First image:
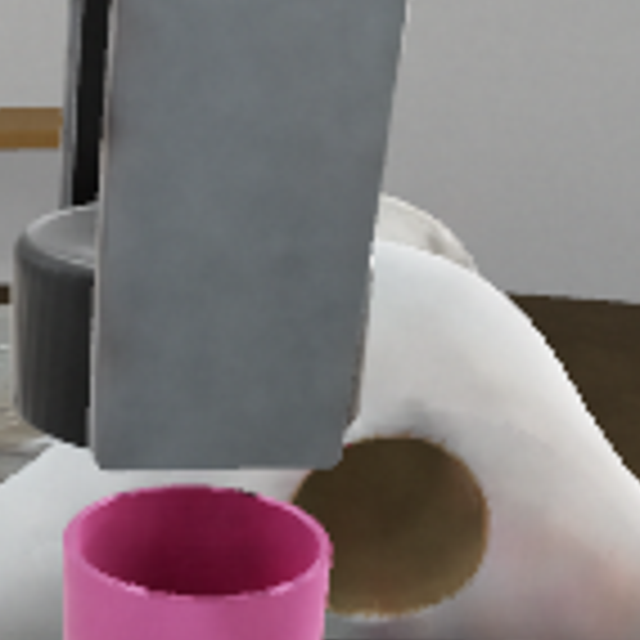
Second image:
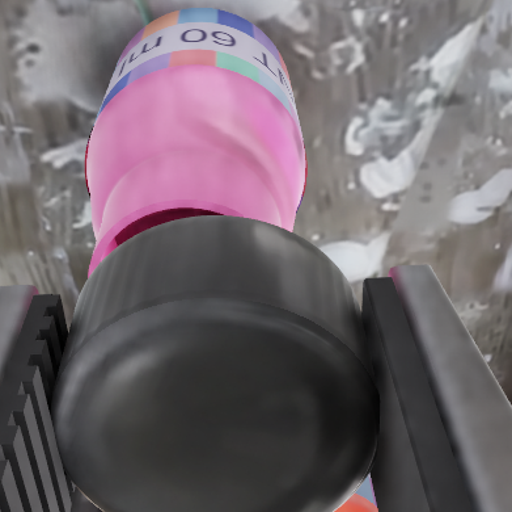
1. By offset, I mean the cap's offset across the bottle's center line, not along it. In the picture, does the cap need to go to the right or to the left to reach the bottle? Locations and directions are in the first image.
It needs to go to the right.
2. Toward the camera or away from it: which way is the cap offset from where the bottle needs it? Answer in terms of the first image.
Away
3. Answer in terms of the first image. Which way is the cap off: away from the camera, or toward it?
away
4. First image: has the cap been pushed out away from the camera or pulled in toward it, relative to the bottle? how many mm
pushed out away from the camera, 4.0 mm
